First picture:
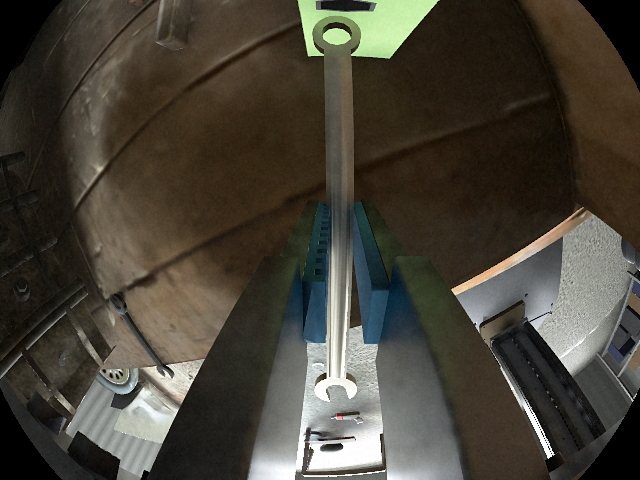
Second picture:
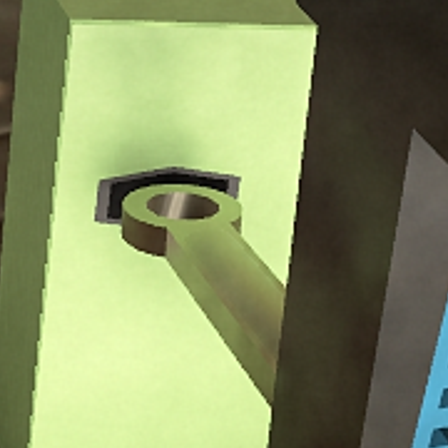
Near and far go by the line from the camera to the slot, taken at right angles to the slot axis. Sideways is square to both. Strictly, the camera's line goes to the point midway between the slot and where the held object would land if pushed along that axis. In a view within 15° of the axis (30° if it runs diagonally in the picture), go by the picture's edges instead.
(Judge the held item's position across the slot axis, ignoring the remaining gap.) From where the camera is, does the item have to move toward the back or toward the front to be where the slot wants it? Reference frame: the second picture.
back

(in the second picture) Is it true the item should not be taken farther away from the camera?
No

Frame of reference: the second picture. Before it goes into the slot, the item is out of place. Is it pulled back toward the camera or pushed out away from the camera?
Pulled back

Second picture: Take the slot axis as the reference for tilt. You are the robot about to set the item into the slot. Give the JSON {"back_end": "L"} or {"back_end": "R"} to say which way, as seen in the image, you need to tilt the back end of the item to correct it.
{"back_end": "L"}

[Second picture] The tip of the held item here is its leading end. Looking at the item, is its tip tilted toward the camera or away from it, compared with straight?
away

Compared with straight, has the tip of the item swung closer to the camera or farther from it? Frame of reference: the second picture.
farther
